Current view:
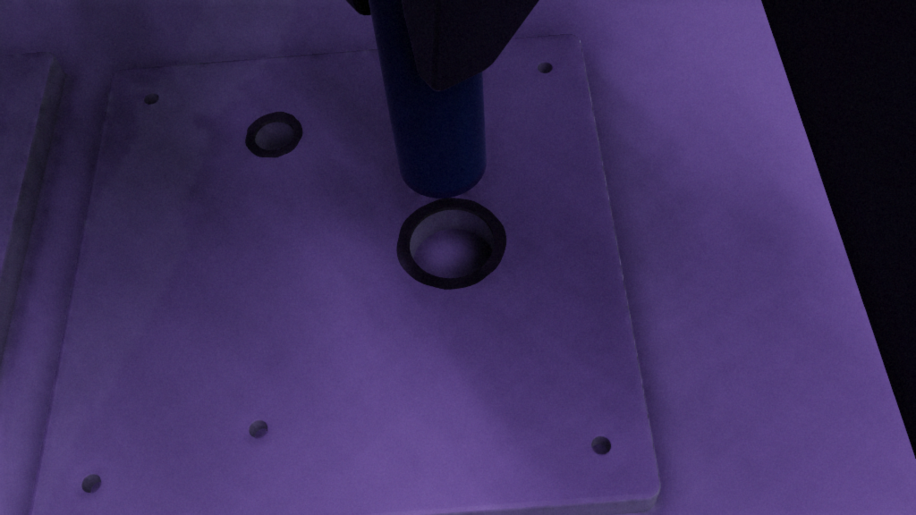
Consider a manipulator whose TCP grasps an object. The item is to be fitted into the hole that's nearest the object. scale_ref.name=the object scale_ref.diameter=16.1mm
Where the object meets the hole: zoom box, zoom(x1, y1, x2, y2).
zoom(330, 60, 600, 330)
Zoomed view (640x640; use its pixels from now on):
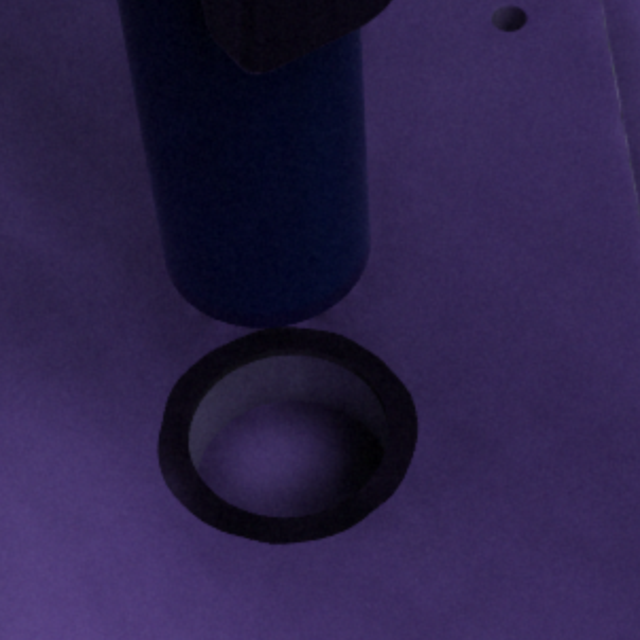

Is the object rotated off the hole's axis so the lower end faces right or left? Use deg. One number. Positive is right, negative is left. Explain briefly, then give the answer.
Lower end at [267, 246]
10 mm back along its center line: [257, 164]
If it were straight, that would be at [258, 162]
The difference has a component of 1.1 px left
At about 13.64 px/mm, that's 1.1 / 13.64 = 0.1 mm
Its upper end leans asin(0.1 / 10) = 1° that way, so its lower end points right
Answer: 1

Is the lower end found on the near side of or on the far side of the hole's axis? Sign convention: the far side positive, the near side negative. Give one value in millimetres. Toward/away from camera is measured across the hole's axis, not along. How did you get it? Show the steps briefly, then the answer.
Lower end at [267, 246], hole at [288, 431]
Gap along the axis ≈ 22.2 mm
Pushed straight in, it lands at [283, 406]
Its miss has a component of 25.0 px to the far side
Scale that way ≈ 9.75 px/mm
Offset = 25.0 / 9.75 = 2.6 mm
Answer: 2.6

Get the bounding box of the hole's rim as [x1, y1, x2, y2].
[187, 349, 387, 517]

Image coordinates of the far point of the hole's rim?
[279, 348]

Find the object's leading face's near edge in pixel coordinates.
[275, 331]

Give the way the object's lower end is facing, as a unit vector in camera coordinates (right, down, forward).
[0.06, 0.52, 0.85]
